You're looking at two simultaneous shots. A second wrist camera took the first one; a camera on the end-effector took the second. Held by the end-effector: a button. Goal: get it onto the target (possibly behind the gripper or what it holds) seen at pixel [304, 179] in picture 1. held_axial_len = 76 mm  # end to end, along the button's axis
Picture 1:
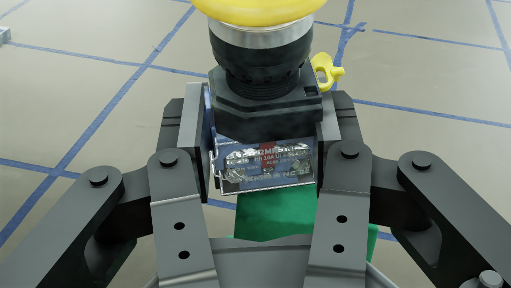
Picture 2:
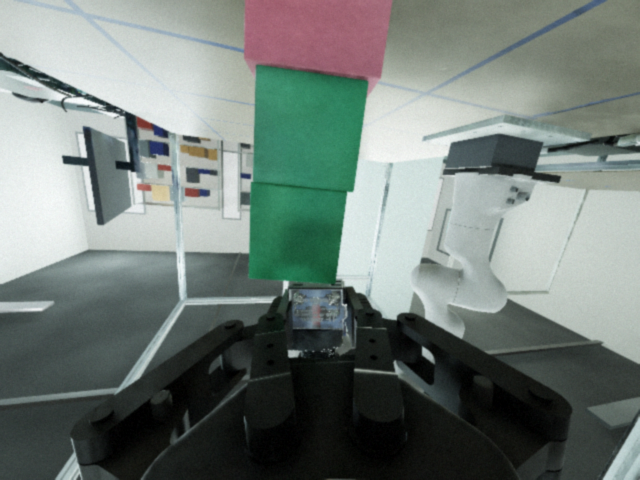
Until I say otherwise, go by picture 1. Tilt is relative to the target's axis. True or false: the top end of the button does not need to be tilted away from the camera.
False
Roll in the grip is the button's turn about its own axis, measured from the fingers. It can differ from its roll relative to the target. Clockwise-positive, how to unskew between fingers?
+7°
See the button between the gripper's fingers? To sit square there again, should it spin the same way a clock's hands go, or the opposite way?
It should spin the same way as a clock's hands, by 7°.
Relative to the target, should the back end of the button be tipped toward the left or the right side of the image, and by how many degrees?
Toward the right side, 5 degrees
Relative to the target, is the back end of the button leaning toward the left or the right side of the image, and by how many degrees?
Toward the left side, 5 degrees
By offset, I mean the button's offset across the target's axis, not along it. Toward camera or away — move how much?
5.8 mm away from the camera.
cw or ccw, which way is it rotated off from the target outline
ccw
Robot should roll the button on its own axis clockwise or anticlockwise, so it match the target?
clockwise
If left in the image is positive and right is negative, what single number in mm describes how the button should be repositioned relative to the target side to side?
-15.1 mm
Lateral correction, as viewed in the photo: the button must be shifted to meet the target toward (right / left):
Right
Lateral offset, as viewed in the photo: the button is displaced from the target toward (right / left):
Left
